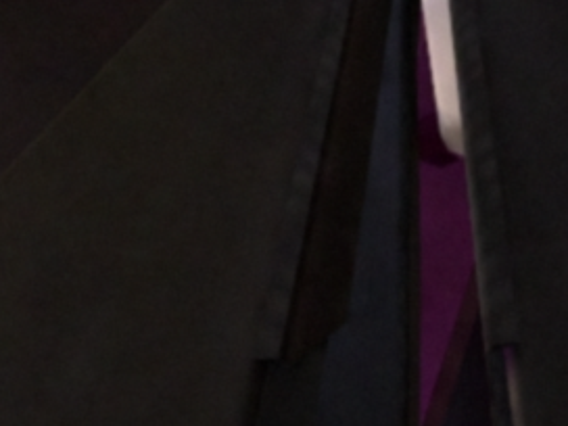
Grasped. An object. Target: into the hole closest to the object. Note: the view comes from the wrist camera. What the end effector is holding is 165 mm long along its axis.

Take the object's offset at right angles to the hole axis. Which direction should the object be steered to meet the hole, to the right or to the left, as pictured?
It should be steered to the left.

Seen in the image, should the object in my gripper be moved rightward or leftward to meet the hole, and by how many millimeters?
Leftward, 3.2 mm

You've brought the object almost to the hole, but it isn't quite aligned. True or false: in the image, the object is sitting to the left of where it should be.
False

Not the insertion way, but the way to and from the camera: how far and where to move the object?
1.2 mm farther from the camera

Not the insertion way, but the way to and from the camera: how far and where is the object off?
1.2 mm too close to the camera

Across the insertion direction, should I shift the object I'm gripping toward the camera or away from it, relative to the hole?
I should shift it away from the camera.
